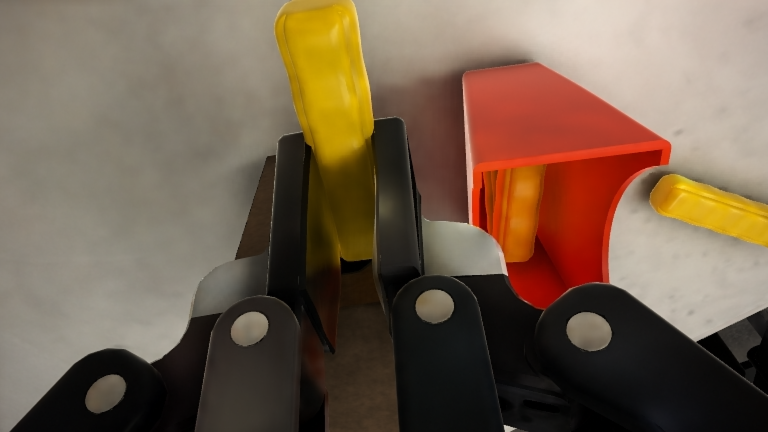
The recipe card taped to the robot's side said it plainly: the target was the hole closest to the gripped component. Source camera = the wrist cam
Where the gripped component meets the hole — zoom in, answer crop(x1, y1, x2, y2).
crop(180, 0, 560, 380)
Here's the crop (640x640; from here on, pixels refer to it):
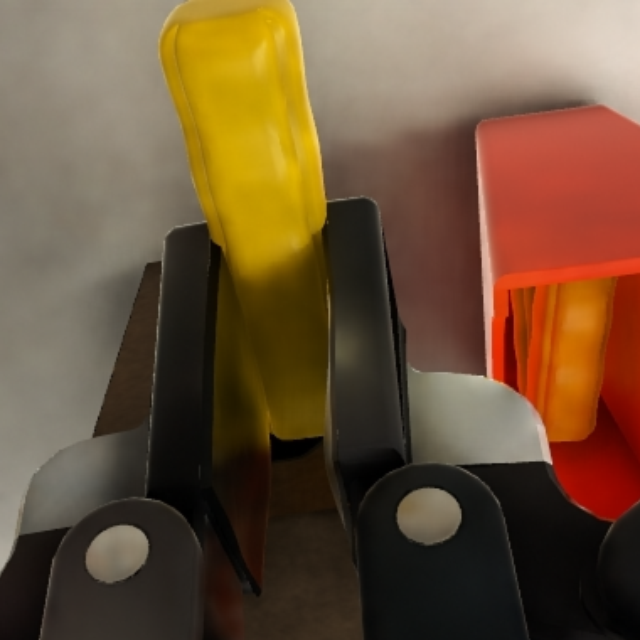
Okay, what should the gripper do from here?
Tilt the gripped component's tail end 5.0° further from the camera, pivoting on its leading end. Shift the gripped component 5 mm to the left and 5 mm further from the camera. Then push it straight in.
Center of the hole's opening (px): x=273, y=430
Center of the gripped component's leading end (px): x=312, y=414
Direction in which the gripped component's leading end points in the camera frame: [0.14, 0.76, 0.63]
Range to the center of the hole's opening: 12.8 cm
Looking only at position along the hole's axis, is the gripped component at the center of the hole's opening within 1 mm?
No
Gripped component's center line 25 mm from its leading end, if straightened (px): x=273, y=244
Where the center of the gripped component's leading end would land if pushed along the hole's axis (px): x=319, y=443
